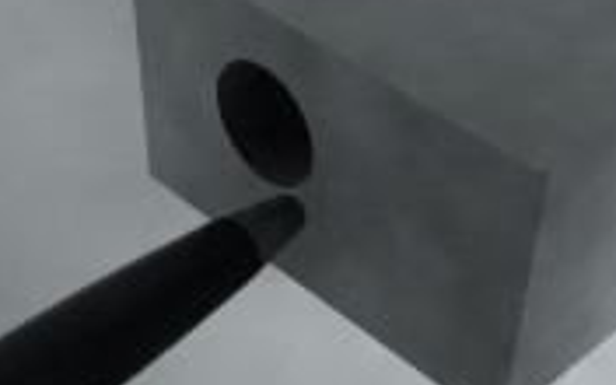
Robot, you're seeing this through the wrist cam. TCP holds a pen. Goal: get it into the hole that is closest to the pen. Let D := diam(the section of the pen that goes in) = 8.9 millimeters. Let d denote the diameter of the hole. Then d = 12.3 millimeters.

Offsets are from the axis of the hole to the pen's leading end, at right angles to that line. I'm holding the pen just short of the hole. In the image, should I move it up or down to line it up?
up
